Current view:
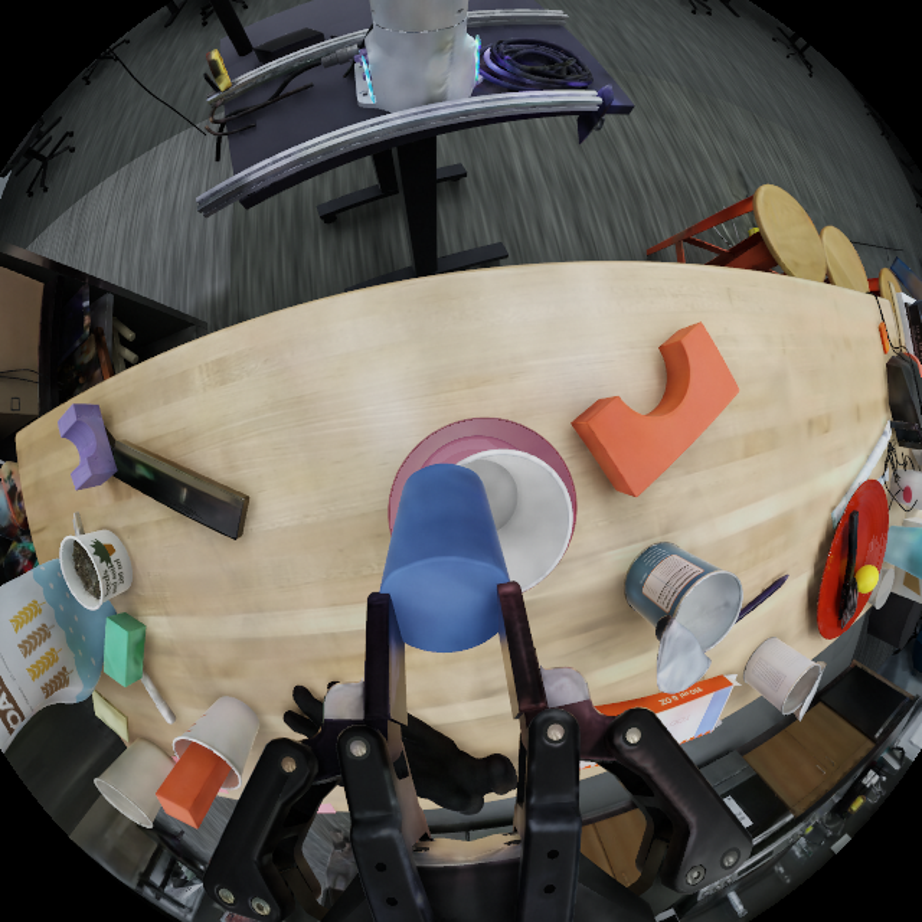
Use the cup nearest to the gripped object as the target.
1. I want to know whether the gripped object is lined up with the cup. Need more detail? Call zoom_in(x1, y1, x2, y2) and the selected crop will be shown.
zoom_in(230, 220, 660, 650)
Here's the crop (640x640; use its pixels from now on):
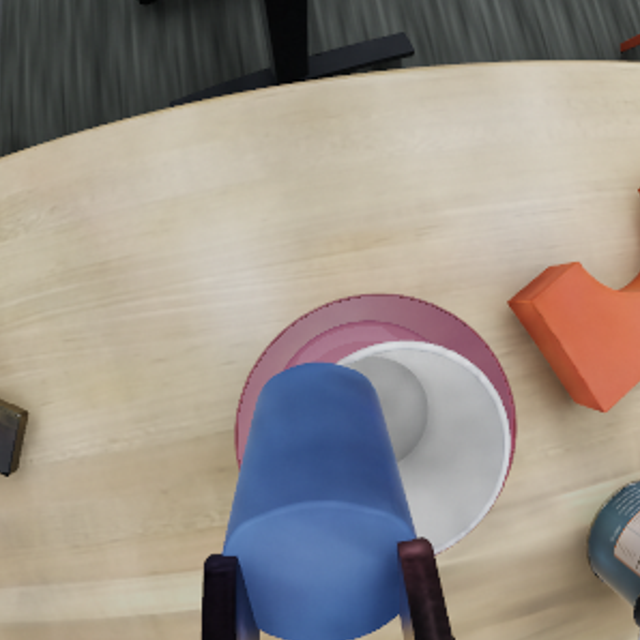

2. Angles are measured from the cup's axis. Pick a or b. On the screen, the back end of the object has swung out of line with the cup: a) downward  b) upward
a

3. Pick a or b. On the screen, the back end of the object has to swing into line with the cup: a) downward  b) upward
b

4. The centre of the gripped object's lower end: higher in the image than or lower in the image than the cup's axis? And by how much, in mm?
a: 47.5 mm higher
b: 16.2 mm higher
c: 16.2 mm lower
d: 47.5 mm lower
b

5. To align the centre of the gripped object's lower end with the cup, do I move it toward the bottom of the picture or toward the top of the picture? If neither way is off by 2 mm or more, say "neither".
Down
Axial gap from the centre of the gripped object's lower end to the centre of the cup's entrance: 6.4 mm
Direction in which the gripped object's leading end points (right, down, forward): [-0.07, -0.33, 0.94]

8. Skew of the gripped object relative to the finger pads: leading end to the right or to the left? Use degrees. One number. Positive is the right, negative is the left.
0
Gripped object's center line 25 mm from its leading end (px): (320, 456)
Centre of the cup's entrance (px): (398, 460)
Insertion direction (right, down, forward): [-0.06, -0.08, 0.99]
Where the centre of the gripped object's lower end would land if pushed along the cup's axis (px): (318, 413)
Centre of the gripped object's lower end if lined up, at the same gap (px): (401, 465)

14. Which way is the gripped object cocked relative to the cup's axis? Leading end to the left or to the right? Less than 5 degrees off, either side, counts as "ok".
ok

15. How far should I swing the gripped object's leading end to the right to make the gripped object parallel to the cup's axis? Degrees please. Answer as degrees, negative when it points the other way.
0
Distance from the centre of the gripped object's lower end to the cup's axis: 31.2 mm
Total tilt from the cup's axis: 14 degrees
